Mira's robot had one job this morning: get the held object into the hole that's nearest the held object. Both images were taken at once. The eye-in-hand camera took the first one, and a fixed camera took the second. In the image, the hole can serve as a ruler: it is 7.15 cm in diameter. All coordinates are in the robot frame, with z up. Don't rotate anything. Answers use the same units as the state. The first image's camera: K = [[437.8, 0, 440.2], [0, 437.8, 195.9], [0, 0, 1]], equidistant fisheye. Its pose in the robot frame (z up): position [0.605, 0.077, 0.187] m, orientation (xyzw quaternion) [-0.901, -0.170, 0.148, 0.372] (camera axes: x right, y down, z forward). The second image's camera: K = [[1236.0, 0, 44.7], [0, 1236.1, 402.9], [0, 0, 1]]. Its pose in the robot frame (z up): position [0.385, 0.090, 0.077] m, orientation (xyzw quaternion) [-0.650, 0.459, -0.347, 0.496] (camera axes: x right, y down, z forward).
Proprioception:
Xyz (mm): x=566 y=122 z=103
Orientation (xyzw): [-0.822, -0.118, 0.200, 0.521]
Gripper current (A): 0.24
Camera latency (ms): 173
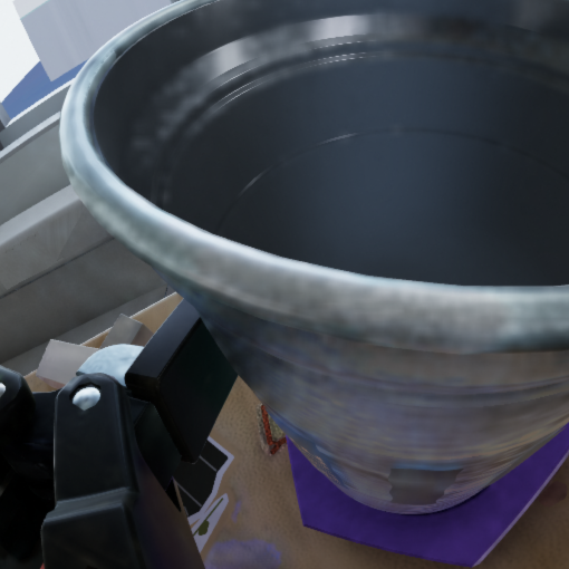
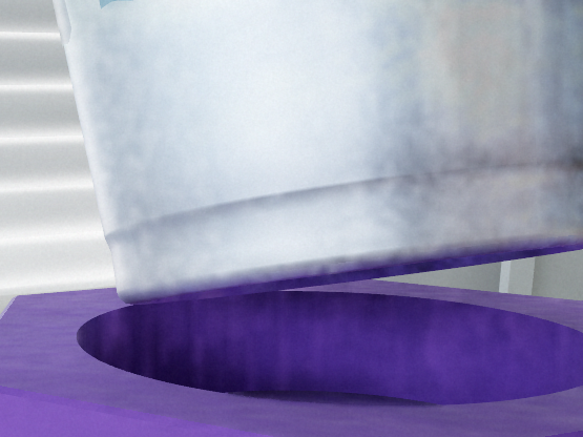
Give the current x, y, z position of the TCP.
x=566 y=122 z=103
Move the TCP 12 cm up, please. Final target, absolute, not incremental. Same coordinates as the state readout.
x=566 y=122 z=223
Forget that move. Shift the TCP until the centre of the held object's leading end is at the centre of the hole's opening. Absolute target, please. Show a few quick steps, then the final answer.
Now at x=566 y=122 z=103
Move by x=-1 y=3 z=-9
x: 566 - 1 = 565
y: 122 + 3 = 125
z: 103 - 9 = 94
Answer: x=565 y=125 z=94
